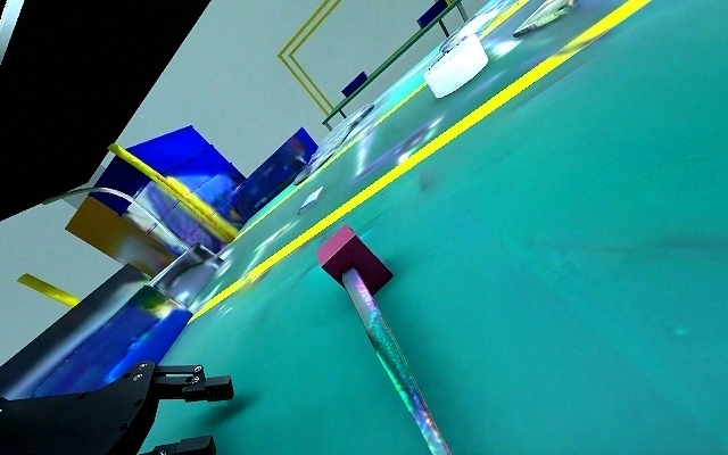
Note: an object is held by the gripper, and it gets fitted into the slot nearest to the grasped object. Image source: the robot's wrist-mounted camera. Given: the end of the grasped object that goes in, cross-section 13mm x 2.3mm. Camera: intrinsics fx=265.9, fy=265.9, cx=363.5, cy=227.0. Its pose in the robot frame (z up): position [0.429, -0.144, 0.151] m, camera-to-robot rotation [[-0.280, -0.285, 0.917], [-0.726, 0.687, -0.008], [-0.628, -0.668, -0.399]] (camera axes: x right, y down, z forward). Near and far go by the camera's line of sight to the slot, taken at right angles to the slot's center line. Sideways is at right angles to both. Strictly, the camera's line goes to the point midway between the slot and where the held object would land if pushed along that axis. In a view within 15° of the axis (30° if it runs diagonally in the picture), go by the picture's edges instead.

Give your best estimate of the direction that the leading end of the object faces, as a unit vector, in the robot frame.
[1.00, -0.01, 0.04]
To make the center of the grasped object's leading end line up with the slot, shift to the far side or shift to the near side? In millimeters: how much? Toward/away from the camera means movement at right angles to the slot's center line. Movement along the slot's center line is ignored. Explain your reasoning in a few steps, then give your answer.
Leading end at (347, 271), slot at (346, 269)
Gap along the axis ≈ 1.2 mm
Pushed straight in, it lands at (347, 270)
Its miss has a component of 1.9 px to the far side
Scale that way ≈ 1.21 px/mm
Offset = 1.9 / 1.21 = 1.6 mm
=> 1.6 mm to the near side
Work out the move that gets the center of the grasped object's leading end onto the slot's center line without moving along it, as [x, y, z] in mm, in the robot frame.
[0.0, -0.7, 1.4]
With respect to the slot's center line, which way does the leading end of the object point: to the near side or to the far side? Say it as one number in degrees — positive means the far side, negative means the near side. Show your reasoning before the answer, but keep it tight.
If it were straight, the object would be seen about 29° from end-on
It's seen about 31° from end-on
Its rear end leans 31 - 29 = 2° to the far side, so its leading end points to the near side
=> -2
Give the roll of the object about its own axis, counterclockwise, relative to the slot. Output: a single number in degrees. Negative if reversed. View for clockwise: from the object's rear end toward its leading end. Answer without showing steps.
-6
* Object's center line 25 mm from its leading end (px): (356, 289)
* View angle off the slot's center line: 29 deg
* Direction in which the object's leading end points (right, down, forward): [-0.30, -0.32, 0.90]
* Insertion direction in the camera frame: [-0.28, -0.28, 0.92]
